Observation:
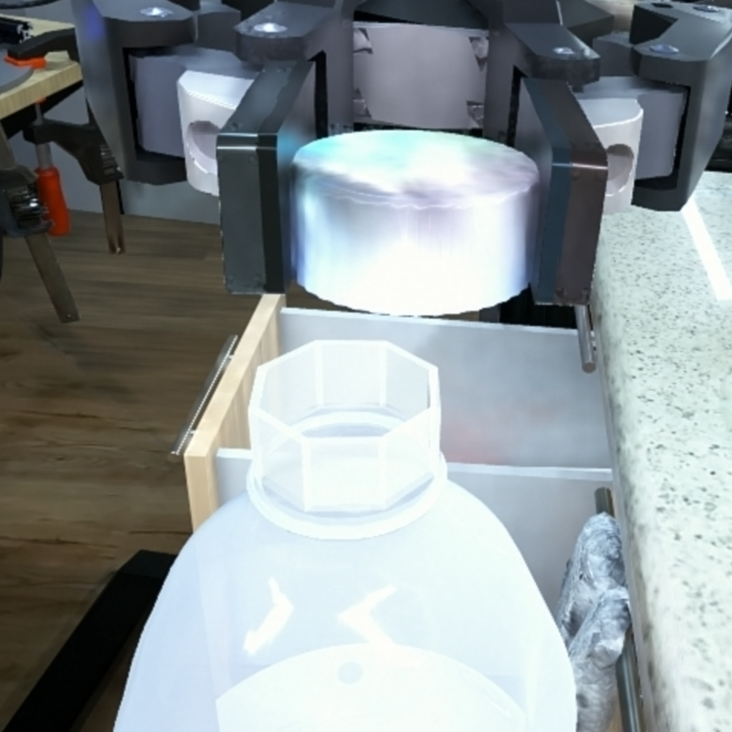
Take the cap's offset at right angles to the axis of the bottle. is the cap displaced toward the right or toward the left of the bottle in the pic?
toward the right

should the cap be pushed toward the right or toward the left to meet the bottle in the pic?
toward the left

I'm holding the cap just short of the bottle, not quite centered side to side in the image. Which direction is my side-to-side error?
Rightward.

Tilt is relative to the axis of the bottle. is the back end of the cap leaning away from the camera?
yes

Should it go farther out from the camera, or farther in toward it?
Farther in toward the camera, 3 mm.

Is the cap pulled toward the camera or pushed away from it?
pushed

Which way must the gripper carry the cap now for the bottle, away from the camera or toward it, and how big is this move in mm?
Toward the camera, 3 mm.
